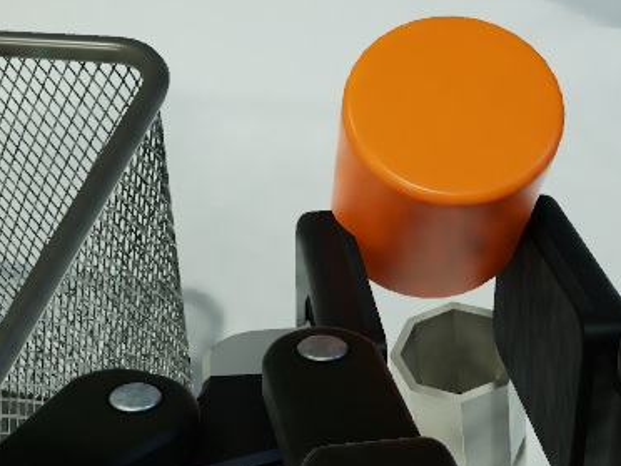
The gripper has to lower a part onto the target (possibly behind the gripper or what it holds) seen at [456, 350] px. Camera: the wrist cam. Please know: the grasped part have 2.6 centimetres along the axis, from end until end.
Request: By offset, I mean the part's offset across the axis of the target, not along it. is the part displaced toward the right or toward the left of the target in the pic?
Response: toward the left

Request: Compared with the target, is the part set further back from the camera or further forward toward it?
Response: Further forward

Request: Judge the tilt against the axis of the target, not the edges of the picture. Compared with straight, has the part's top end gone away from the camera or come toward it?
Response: Toward

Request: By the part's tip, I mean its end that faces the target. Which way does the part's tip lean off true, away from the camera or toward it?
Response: Away

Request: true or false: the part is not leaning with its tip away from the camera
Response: false

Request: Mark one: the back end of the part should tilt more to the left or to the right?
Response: left

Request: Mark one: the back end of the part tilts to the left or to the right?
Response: right
